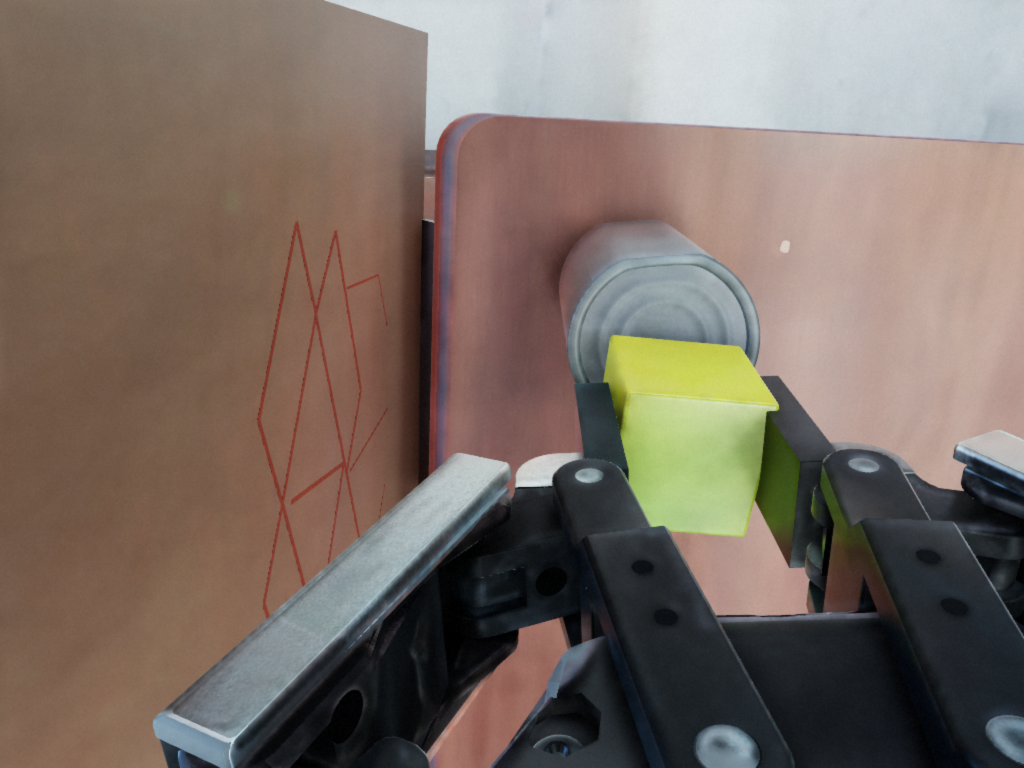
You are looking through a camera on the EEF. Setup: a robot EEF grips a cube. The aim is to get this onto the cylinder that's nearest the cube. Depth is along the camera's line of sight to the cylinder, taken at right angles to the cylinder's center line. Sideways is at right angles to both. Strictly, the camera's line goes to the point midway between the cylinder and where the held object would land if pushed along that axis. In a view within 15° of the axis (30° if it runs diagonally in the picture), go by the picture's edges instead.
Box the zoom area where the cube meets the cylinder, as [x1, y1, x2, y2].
[370, 120, 890, 640]
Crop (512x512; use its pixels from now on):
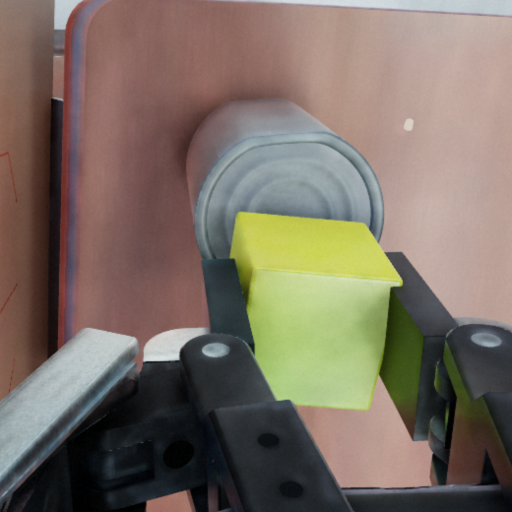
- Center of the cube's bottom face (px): (289, 277)
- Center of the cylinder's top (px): (288, 220)
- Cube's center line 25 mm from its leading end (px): (310, 333)
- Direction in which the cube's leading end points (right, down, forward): [0.00, -0.43, 0.90]
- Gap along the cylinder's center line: 4.8 mm
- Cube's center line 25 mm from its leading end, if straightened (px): (309, 319)
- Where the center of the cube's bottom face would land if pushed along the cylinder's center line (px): (286, 270)
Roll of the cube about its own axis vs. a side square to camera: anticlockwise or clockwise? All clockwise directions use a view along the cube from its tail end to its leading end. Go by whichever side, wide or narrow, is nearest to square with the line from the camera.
Clockwise
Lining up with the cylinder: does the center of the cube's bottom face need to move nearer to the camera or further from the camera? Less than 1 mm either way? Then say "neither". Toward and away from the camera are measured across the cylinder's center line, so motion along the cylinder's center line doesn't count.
Nearer
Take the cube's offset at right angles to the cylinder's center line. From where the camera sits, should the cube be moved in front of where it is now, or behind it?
in front
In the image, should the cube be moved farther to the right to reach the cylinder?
Yes
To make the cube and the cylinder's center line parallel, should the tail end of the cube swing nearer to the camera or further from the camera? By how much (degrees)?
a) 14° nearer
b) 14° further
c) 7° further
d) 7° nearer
d
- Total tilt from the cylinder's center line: 7°
